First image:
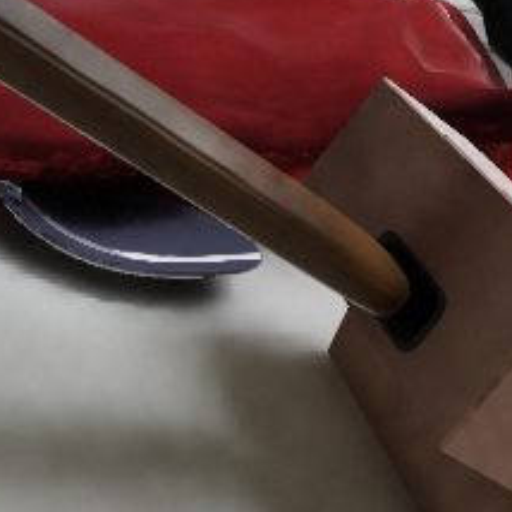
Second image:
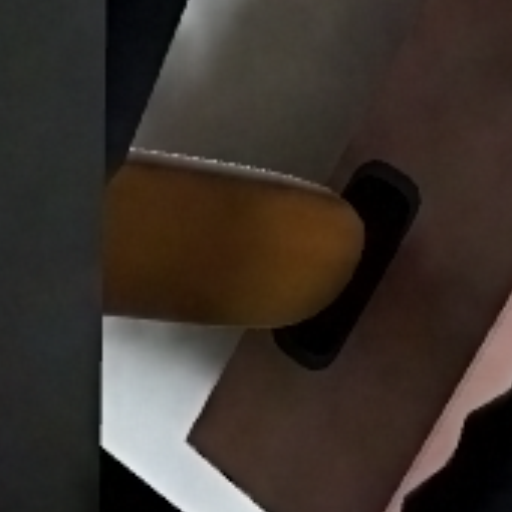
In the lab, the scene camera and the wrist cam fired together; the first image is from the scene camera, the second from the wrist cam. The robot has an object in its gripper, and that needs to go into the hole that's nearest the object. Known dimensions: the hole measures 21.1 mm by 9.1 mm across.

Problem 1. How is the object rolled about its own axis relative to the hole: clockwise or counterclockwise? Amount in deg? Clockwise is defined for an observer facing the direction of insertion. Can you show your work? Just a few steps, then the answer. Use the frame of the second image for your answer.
Across its leading end, its midline runs from (321, 301) to (363, 229)
Matched to the hole, that would run from (323, 302) to (361, 227)
So it's rolled about 5° clockwise
So: 5° clockwise
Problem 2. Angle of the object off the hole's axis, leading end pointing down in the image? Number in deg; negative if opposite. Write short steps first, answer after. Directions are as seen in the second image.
Leading end at (342, 265)
30 mm back along its center line: (163, 237)
If it were straight, that would be at (167, 213)
The difference has a component of 23.4 px down in the image
At about 9.71 px/mm, that's 23.4 / 9.71 = 2.4 mm
Its back end leans asin(2.4 / 30) = 5° that way, so its leading end points up in the image
So: -5
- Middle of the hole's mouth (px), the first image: (397, 288)
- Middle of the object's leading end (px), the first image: (396, 289)
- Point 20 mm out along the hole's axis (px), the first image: (299, 225)
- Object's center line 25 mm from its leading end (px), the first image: (280, 211)
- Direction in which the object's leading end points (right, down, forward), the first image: [0.66, 0.51, 0.55]
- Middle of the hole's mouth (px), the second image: (344, 265)
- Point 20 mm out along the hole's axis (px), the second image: (231, 232)
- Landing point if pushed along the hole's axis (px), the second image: (342, 265)
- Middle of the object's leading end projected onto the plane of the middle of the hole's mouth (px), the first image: (396, 289)
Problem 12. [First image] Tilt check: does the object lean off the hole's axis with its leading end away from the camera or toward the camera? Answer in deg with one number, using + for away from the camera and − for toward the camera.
5
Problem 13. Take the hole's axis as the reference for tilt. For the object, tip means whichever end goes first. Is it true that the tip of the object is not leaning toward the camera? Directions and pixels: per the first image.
Yes
